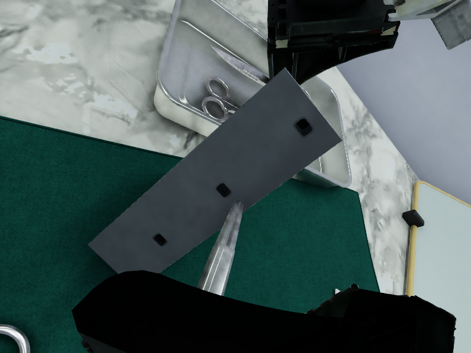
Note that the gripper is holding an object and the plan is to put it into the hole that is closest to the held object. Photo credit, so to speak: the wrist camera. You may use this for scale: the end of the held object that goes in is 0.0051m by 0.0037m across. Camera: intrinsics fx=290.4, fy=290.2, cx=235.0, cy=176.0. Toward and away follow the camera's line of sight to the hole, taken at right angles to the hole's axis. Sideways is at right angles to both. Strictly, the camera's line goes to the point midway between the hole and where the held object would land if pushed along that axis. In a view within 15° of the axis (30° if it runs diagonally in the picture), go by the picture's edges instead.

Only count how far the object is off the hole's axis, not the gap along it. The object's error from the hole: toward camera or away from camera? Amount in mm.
Toward camera, 5.9 mm.
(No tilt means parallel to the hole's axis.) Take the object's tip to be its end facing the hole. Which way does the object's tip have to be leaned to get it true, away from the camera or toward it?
Away
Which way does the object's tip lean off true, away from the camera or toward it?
Toward
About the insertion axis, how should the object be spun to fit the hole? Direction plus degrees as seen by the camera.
CW 16°
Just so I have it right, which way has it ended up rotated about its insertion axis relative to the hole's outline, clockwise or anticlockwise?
Anticlockwise
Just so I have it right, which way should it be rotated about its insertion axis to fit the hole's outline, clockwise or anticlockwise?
Clockwise
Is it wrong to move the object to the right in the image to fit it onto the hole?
Yes
